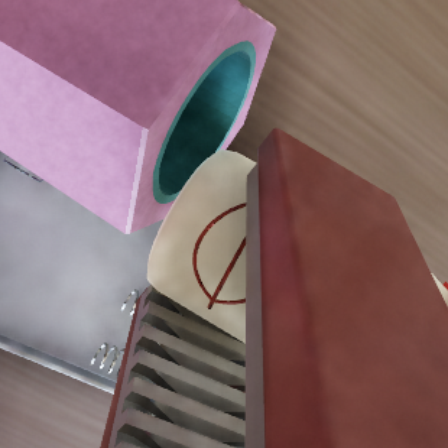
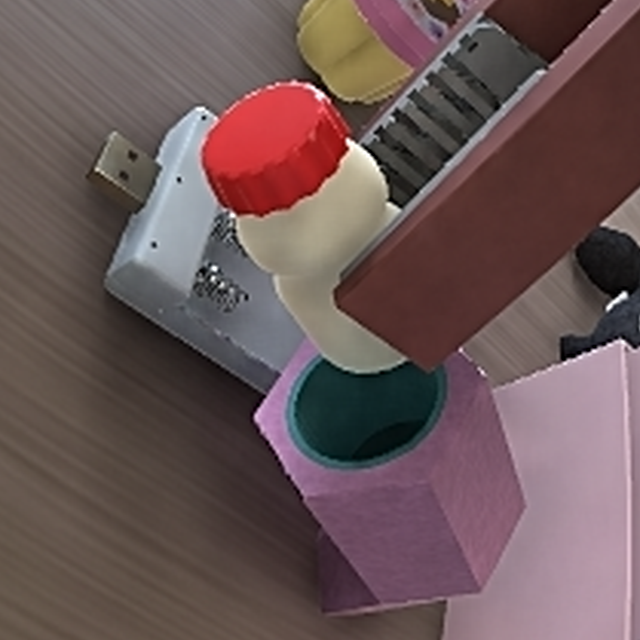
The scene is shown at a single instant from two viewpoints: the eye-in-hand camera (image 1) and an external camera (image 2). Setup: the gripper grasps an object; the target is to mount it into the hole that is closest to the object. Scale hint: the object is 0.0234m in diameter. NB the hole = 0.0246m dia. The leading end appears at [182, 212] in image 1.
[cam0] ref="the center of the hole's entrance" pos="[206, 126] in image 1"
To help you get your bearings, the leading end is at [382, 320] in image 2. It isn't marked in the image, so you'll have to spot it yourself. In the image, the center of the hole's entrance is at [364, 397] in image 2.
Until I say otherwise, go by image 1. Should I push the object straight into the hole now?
Not yet. Swing the object's back end 2° down in the image and 5° closer to the camera, pivoting on its leading end. Shift the object 12.9 mm up in the image and 0.8 mm farther from the camera. Then guide it straight in.
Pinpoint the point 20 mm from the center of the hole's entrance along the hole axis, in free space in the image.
[323, 194]
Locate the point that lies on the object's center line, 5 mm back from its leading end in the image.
[211, 229]
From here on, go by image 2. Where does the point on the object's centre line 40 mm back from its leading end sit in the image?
[274, 150]
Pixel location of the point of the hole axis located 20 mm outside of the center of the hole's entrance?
[325, 321]
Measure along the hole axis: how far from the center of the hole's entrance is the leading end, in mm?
3.9 mm
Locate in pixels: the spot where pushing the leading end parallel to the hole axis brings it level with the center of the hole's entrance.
[388, 334]
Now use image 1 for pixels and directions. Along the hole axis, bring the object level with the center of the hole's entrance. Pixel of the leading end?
[160, 198]
